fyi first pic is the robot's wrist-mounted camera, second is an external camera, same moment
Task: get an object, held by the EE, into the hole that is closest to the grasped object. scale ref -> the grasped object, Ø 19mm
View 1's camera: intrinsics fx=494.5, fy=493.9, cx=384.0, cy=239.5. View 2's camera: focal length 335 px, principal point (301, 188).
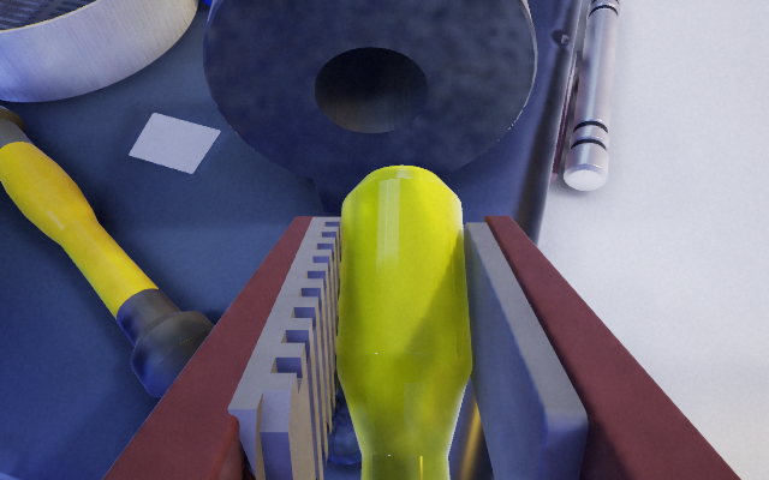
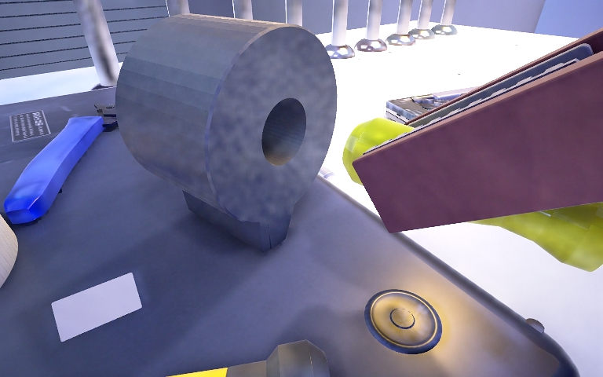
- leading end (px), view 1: (400, 187)
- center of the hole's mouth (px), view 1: (371, 94)
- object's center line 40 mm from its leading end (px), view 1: (406, 456)
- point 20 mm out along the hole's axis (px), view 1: (372, 182)
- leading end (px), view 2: (354, 145)
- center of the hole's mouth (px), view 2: (285, 132)
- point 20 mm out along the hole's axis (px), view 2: (342, 150)
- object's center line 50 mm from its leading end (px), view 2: (562, 224)
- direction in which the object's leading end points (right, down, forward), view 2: [-0.78, -0.39, 0.48]
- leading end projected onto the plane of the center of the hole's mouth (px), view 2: (295, 127)
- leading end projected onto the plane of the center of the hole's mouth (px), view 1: (396, 93)

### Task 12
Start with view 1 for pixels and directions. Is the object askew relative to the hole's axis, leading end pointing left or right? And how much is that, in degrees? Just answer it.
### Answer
right, 0.8 deg

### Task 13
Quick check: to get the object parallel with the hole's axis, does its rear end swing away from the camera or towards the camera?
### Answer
towards

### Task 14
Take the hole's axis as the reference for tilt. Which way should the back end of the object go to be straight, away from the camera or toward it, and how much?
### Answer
Toward the camera, 3.5 degrees.

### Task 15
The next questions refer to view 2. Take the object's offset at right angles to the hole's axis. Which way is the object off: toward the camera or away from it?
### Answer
Away from the camera, 4 mm.

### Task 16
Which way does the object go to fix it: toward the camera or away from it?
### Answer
Toward the camera, 4 mm.
